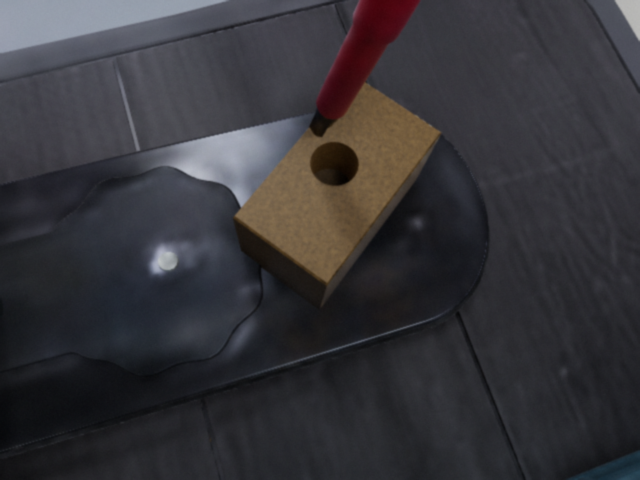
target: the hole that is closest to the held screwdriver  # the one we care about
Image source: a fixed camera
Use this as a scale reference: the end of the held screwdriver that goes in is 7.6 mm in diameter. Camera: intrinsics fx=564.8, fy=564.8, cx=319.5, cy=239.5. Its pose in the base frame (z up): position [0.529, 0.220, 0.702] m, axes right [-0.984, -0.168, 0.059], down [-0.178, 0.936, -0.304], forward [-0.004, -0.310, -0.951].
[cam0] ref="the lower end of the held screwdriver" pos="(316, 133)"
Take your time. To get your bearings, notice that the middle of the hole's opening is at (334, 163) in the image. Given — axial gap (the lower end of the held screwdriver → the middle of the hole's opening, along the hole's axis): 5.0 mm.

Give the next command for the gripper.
Swing the held screwdriver's rear end 11° to the left, pivoting on its bottom. Shift the held screwdriver 0.0057 m to the right and 0.0050 m nearer to the camera. Then slide it straight in.
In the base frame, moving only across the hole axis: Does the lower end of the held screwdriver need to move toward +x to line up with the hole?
no
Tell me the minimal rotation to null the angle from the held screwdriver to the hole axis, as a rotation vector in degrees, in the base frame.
[1, 11, 0]
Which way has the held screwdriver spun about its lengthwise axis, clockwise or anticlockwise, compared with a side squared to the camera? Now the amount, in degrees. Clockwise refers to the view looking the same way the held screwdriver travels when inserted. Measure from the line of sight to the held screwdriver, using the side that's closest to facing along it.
11° clockwise
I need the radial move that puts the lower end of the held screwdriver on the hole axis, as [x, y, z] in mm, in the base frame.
[-5.9, 4.8, 0.0]
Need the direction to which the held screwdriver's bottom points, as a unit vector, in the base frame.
[0.19, -0.01, -0.98]
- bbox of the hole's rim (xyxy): [310, 142, 358, 185]
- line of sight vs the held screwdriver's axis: 29°
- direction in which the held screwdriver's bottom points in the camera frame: [-0.24, 0.26, 0.94]
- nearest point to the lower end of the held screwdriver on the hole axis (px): (336, 155)
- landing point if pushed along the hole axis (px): (315, 143)
